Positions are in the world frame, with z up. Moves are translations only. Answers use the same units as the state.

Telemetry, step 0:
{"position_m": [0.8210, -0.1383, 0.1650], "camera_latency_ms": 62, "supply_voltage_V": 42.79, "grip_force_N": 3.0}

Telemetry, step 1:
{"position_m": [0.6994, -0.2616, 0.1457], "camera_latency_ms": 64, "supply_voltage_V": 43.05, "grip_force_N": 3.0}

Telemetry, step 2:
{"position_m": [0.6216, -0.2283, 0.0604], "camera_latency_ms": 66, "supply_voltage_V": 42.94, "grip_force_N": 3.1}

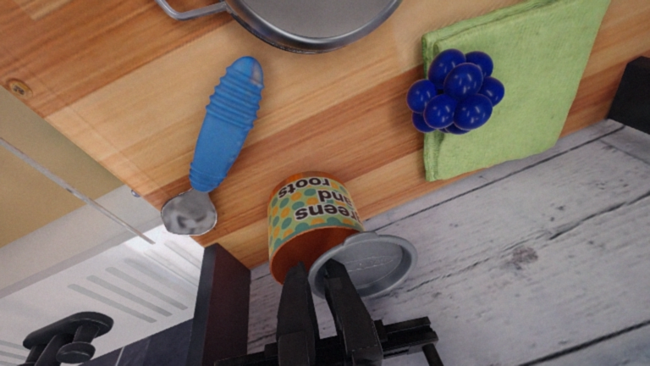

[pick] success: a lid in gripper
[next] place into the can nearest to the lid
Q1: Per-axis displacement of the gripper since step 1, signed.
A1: [-0.0778, 0.0333, -0.0853]

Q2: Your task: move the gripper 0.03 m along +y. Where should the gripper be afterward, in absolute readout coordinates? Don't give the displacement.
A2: [0.6216, -0.1983, 0.0604]
